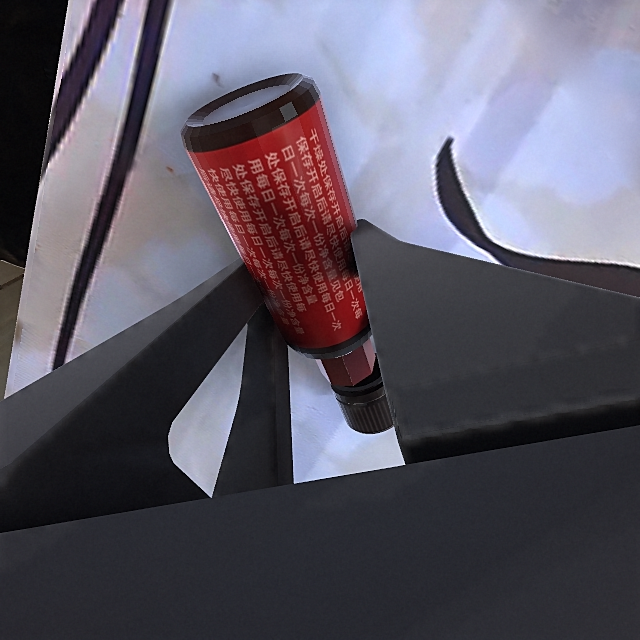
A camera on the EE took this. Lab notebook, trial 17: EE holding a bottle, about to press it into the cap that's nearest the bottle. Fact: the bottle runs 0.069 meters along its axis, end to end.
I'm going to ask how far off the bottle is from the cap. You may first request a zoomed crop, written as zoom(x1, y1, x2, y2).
zoom(140, 180, 460, 500)
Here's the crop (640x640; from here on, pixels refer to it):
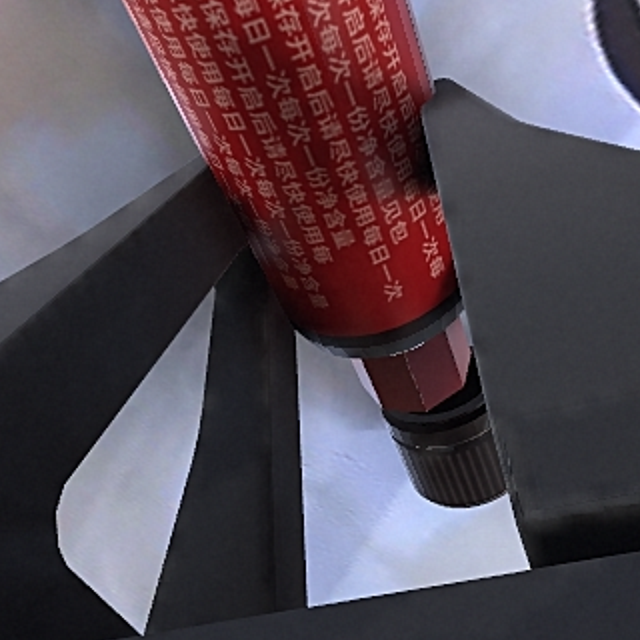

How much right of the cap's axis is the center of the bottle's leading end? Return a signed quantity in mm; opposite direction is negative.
-2.7

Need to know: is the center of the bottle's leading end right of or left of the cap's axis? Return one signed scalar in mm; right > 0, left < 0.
-2.7

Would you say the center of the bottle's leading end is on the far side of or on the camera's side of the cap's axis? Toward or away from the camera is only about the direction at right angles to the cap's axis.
camera's side

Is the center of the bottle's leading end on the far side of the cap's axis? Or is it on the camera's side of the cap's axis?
camera's side

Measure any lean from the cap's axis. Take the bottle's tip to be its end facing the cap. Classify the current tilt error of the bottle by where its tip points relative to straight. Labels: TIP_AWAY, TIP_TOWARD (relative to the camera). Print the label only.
TIP_AWAY

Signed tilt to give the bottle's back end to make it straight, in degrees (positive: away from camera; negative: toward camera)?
+14°
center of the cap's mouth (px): (442, 382)
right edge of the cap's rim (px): (490, 364)
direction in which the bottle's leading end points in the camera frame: [0.30, 0.72, 0.63]
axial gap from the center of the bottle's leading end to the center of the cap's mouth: 7.7 mm
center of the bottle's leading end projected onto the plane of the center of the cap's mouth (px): (433, 413)
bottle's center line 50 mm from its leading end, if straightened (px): (278, 8)
